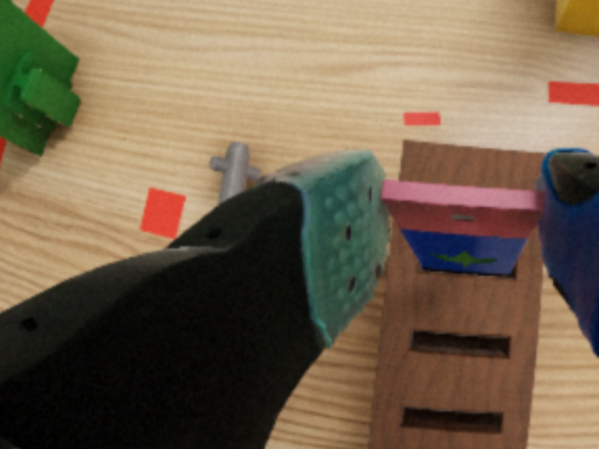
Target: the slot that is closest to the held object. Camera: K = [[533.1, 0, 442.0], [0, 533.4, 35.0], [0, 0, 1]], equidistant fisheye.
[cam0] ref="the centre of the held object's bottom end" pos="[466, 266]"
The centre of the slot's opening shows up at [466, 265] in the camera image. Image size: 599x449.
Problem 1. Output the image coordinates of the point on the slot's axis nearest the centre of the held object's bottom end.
[467, 265]

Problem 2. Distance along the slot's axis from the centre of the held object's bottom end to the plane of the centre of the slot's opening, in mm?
Unclear from nearly end-on: roughly 0 to 14 mm. A side view would settle it.

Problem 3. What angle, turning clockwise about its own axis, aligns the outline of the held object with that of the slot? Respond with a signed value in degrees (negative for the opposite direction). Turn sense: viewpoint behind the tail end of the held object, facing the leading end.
0

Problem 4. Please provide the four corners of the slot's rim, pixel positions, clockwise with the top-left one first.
[418, 250], [516, 258], [514, 279], [416, 271]

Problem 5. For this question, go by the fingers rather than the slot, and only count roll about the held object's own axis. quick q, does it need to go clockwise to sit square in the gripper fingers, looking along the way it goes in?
no

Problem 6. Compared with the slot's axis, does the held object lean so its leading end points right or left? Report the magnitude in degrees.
Right, 4°

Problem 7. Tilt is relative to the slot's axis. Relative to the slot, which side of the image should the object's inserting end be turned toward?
Left

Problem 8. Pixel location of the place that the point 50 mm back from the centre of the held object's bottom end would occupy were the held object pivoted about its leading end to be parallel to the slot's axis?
[484, 259]

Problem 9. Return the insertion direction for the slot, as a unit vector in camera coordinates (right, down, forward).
[-0.03, 0.44, 0.90]

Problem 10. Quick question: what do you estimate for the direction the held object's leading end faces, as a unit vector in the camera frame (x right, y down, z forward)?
[0.05, 0.55, 0.83]

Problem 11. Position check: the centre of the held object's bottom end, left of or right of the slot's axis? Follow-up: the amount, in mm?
Left, 0.3 mm

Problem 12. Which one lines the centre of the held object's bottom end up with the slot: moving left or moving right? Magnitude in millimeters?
Right, 0.3 mm

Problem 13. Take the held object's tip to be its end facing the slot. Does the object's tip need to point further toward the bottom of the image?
No

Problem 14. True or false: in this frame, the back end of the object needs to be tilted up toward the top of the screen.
False

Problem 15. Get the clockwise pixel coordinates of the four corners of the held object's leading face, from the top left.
[422, 257], [510, 263], [510, 274], [421, 267]

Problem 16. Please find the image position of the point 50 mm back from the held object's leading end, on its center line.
[464, 230]

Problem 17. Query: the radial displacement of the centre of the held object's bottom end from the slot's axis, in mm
0.4 mm
